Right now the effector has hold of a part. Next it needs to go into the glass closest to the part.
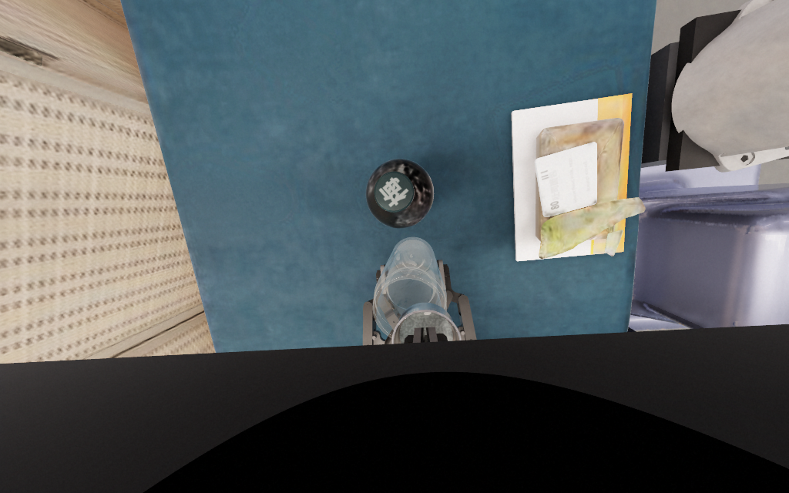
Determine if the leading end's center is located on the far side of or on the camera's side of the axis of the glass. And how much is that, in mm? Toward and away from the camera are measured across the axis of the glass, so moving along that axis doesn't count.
15.8 mm to the far side
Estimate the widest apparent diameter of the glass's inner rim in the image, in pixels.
66
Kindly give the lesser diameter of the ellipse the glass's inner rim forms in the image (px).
60
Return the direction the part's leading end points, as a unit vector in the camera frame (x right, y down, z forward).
[0.11, -0.09, 0.99]
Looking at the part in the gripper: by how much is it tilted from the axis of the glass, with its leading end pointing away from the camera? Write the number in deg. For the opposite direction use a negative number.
6
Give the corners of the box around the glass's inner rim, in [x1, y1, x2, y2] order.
[377, 279, 441, 339]
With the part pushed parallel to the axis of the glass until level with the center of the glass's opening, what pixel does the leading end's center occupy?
(425, 328)
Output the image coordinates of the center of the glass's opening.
(409, 310)
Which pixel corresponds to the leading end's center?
(425, 330)
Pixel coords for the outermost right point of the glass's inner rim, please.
(442, 311)
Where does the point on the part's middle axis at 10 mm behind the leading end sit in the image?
(425, 336)
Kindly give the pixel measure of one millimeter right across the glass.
1.2
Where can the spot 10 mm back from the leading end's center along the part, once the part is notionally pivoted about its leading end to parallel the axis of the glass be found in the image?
(426, 337)
